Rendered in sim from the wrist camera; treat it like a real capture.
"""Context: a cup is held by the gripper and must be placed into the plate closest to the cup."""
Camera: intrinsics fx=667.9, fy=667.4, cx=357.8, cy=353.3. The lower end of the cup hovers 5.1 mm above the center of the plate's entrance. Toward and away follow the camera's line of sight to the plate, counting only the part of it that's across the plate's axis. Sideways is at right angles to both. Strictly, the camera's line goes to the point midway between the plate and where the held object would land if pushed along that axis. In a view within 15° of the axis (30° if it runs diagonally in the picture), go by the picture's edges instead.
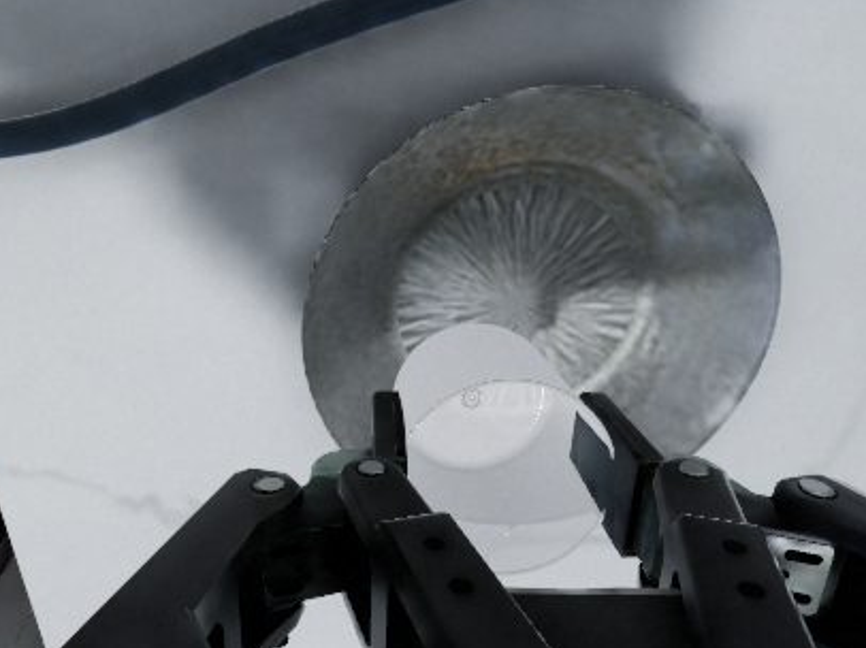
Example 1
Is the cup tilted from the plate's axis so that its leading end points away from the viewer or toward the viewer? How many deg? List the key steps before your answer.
If it were straight, the cup would be seen about 32° from end-on
It's seen about 24° from end-on
Its back end leans 32 - 24 = 8° toward the viewer, so its leading end points away from the viewer
So: away, 8°

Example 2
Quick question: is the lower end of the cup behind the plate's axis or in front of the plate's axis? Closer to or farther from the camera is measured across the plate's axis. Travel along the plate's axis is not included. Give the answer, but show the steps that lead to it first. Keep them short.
Leading end at [471, 397], plate at [539, 339]
Gap along the axis ≈ 5.1 mm
Pushed straight in, it lands at [468, 388]
Its miss has a component of 13.2 px away from the viewer
Scale that way ≈ 3.05 px/mm
Offset = 13.2 / 3.05 = 4.3 mm
So: behind

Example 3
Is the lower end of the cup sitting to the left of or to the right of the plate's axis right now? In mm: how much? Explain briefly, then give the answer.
Leading end at [471, 397], plate at [539, 339]
Gap along the axis ≈ 5.1 mm
Pushed straight in, it lands at [468, 388]
Its miss has a component of 85.6 px to the left
Scale that way ≈ 3.59 px/mm
Offset = 85.6 / 3.59 = 23.8 mm
So: left, 23.8 mm
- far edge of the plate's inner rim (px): [614, 500]
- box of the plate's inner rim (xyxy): [306, 89, 776, 521]
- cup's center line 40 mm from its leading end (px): [497, 464]
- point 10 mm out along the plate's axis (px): [549, 355]
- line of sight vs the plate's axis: 30°
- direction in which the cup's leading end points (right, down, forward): [0.01, -0.31, 0.95]
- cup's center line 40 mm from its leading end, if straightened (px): [504, 485]
